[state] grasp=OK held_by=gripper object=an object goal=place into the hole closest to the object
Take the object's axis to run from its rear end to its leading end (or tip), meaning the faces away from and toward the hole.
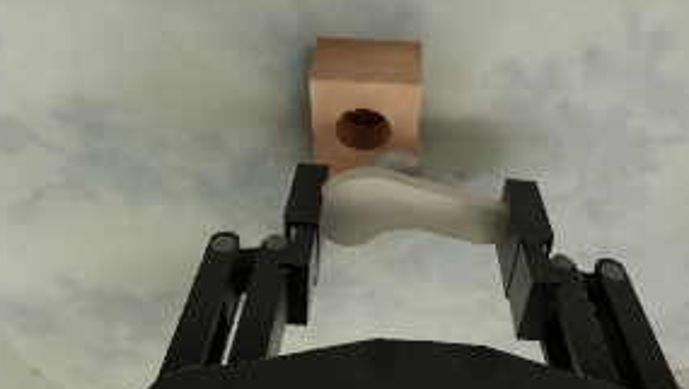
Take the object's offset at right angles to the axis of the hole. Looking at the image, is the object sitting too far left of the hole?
No

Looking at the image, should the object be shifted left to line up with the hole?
Yes
